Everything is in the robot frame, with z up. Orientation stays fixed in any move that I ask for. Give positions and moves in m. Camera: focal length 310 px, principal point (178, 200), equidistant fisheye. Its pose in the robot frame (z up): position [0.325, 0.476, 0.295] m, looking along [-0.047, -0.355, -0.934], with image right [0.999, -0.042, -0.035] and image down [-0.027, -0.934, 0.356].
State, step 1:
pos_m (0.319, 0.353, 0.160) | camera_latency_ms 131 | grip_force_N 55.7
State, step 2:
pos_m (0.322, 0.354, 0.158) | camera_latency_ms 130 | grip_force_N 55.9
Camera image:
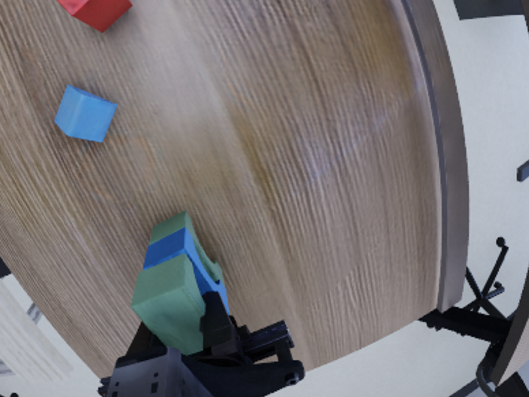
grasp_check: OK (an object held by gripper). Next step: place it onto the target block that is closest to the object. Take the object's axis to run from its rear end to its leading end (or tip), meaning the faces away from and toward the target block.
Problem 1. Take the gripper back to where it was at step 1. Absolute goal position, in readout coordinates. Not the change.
(0.319, 0.353, 0.160)
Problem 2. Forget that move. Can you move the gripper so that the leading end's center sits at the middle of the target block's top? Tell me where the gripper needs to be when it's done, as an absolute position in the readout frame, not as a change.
(0.323, 0.352, 0.149)
